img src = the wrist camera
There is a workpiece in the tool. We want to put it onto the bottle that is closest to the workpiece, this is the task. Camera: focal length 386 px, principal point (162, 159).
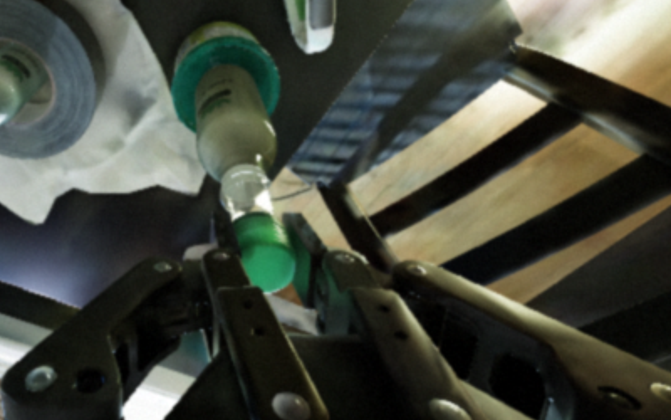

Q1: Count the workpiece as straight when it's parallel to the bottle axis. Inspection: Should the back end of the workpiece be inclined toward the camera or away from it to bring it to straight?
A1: The back end should be inclined 4.9° away from the camera.
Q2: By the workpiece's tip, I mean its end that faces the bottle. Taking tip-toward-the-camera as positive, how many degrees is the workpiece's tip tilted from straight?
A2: -4.9 degrees
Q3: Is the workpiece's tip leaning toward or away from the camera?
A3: It's leaning away from the camera.
